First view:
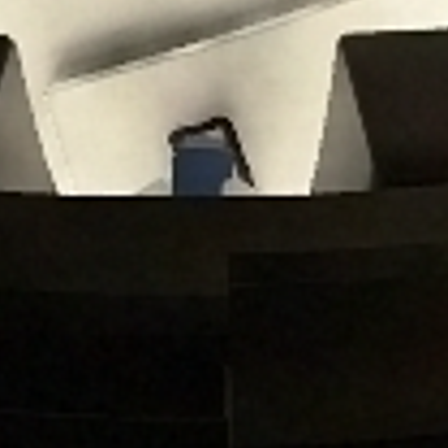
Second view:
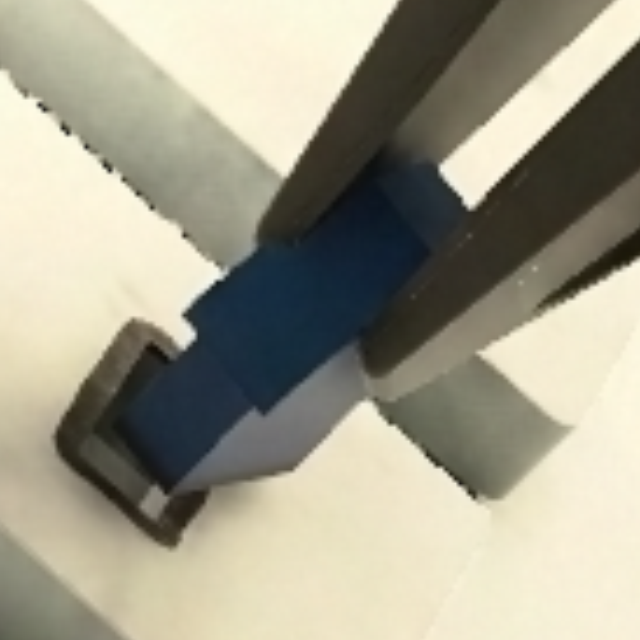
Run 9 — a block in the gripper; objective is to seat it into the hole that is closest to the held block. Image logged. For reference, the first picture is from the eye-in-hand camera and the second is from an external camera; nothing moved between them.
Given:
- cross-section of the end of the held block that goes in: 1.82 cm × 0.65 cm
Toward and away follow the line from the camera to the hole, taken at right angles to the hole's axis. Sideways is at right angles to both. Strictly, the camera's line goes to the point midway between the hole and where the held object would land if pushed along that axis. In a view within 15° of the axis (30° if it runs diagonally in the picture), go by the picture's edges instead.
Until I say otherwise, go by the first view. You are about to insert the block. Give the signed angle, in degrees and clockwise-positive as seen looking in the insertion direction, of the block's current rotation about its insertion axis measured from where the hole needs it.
+23°
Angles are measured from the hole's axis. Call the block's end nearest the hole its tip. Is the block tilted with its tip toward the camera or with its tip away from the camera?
It's tilted 4° with its tip toward the camera.
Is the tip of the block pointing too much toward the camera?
Yes
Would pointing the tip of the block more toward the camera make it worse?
Yes
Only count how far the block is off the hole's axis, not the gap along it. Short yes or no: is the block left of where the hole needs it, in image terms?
Yes
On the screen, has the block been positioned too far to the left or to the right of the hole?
It has been positioned too far to the left.
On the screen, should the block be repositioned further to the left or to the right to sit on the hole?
It should be repositioned further to the right.
